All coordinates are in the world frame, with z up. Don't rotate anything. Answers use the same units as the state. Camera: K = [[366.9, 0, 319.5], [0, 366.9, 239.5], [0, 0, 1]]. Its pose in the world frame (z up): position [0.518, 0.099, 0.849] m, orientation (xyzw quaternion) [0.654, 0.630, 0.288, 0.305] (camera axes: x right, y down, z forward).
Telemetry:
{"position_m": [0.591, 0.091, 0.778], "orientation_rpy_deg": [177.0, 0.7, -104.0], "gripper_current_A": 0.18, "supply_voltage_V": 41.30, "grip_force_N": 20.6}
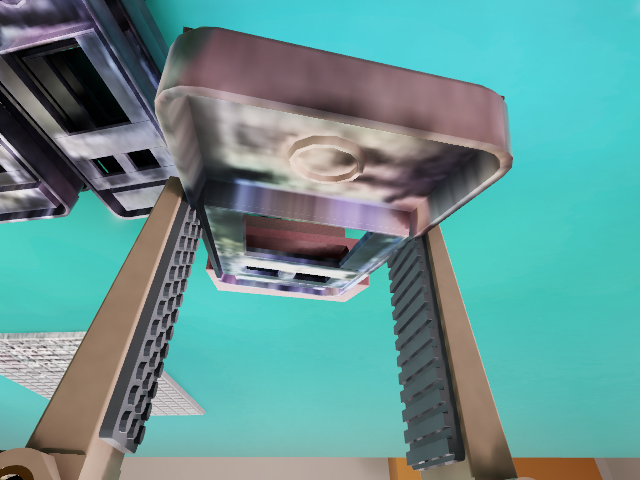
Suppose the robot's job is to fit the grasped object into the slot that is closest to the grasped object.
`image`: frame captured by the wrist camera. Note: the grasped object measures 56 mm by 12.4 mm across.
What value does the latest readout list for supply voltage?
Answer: 41.30 V
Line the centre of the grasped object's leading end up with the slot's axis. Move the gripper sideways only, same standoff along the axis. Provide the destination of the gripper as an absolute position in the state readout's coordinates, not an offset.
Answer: [0.587, 0.096, 0.765]
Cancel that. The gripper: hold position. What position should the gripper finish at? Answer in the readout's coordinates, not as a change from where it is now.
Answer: [0.591, 0.091, 0.778]
